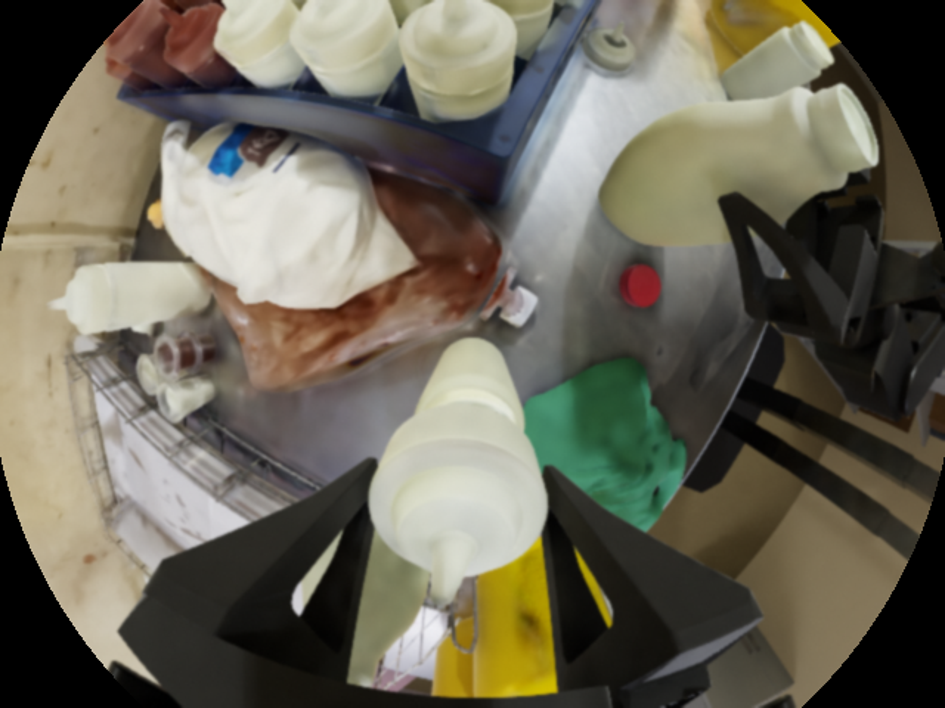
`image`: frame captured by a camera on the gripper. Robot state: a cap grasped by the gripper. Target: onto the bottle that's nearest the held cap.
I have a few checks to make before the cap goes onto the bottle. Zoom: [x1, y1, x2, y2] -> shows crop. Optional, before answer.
[320, 248, 780, 708]
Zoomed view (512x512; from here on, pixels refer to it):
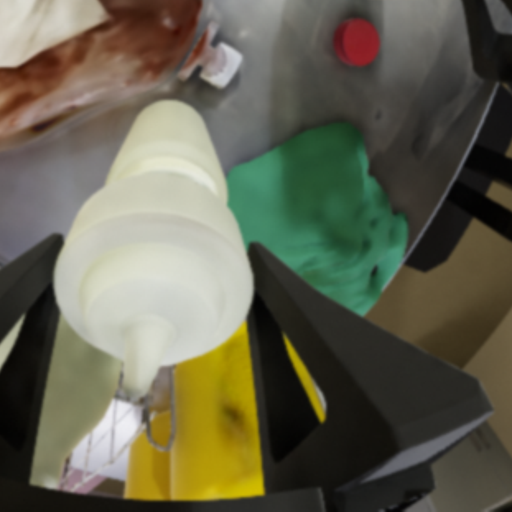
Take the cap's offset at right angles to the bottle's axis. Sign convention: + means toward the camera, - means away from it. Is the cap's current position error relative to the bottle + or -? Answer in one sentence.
The error is +.
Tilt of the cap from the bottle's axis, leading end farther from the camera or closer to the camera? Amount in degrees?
0°
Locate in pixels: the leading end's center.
(155, 253)
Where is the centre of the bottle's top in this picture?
(164, 227)
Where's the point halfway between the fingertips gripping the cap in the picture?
(155, 255)
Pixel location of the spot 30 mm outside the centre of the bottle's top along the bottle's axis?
(162, 269)
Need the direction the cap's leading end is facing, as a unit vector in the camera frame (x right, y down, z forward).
[0.00, -0.20, 0.98]
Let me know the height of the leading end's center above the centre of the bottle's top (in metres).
0.0317 m
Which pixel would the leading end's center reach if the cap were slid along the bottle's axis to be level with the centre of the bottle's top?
(159, 210)
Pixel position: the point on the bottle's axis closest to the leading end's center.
(161, 272)
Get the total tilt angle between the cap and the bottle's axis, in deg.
1°
